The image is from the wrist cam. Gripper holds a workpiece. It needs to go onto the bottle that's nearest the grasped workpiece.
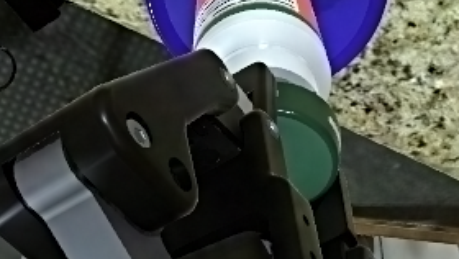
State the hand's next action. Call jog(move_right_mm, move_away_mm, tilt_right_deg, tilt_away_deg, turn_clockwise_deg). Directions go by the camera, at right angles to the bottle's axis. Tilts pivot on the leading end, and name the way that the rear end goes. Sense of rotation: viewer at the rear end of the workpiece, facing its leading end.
jog(-3.8, -0.2, 10, -1, 0)

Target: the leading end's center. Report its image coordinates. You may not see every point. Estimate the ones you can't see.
(279, 133)

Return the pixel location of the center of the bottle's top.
(265, 117)

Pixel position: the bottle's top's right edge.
(322, 110)

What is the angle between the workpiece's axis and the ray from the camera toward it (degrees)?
36

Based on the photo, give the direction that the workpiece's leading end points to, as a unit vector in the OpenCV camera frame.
[0.09, -0.54, 0.84]

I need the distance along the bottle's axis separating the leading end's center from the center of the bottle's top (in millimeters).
10

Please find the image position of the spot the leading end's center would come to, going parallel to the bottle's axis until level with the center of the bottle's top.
(276, 116)
